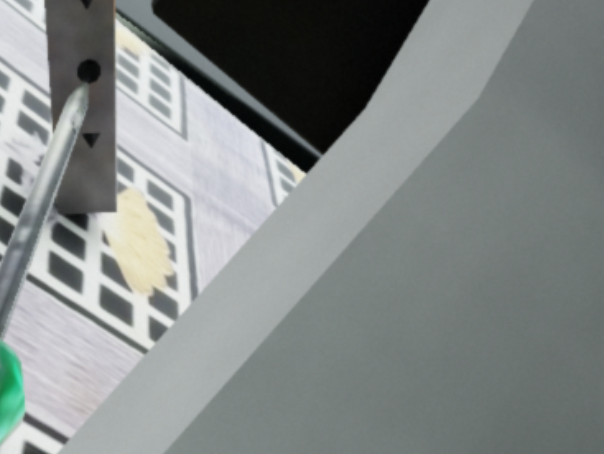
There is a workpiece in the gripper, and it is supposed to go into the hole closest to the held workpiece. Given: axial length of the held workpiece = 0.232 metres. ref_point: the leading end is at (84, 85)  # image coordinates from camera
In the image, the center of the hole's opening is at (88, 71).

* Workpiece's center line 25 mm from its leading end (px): (70, 116)
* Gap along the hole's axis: 4 mm
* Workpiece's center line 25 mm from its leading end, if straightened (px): (80, 120)
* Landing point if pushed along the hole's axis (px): (84, 80)

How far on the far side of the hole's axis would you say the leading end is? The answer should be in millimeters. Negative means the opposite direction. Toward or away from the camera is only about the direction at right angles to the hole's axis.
3

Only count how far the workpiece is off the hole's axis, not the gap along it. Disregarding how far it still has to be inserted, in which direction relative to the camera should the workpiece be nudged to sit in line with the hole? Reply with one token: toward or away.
toward

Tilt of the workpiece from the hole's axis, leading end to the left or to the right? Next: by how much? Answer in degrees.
7 degrees right

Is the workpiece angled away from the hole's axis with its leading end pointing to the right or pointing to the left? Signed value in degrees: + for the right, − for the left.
7

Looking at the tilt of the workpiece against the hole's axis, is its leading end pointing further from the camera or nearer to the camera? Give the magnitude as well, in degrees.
2 degrees further

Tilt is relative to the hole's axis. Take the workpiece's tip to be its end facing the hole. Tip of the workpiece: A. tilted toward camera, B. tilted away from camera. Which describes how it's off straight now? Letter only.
B
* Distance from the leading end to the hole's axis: 3 mm
